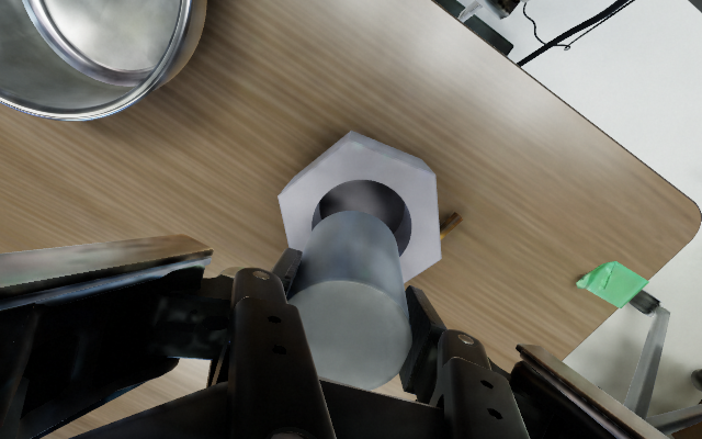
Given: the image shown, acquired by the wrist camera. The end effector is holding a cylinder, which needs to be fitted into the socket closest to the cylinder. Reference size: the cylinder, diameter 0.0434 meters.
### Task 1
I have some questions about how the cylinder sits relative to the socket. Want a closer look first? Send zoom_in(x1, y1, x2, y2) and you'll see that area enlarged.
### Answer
zoom_in(190, 130, 480, 420)
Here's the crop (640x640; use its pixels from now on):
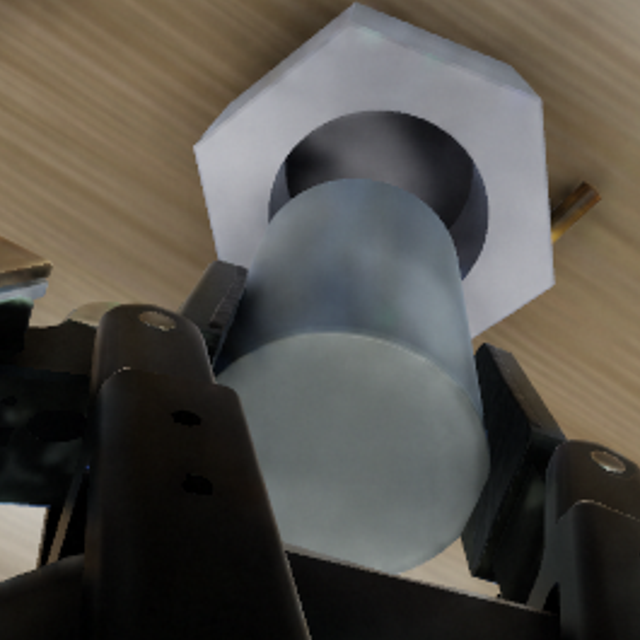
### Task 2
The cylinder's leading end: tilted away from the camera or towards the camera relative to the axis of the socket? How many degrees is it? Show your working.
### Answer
If it were straight, the cylinder would be seen about 25° from end-on
It's seen about 26° from end-on
Its tail end leans 26 - 25 = 1° away from the camera, so its leading end points towards the camera
Answer: 1° towards
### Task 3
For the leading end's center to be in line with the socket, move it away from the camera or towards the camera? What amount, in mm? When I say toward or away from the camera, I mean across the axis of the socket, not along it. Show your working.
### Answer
Leading end at (357,272), socket at (378,218)
Gap along the axis ≈ 4.2 mm
Pushed straight in, it lands at (357,264)
Its miss has a component of 47.6 px away from the camera
Scale that way ≈ 4.24 px/mm
Offset = 47.6 / 4.24 = 11.2 mm
Answer: 11.2 mm towards
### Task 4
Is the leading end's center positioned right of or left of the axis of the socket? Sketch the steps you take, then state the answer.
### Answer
Leading end at (357,272), socket at (378,218)
Gap along the axis ≈ 4.2 mm
Pushed straight in, it lands at (357,264)
Its miss has a component of 18.6 px left
Scale that way ≈ 4.59 px/mm
Offset = 18.6 / 4.59 = 4.1 mm
Answer: Left
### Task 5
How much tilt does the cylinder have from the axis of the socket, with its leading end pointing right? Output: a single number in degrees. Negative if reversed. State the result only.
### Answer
1
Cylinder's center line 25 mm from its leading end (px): (350,332)
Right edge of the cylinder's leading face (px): (458,278)
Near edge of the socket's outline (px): (383,110)
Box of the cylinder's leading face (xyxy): [257, 177, 458, 359]
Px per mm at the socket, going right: 4.6
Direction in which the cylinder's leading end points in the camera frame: [0.05, -0.35, 0.93]
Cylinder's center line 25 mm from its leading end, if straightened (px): (353,329)
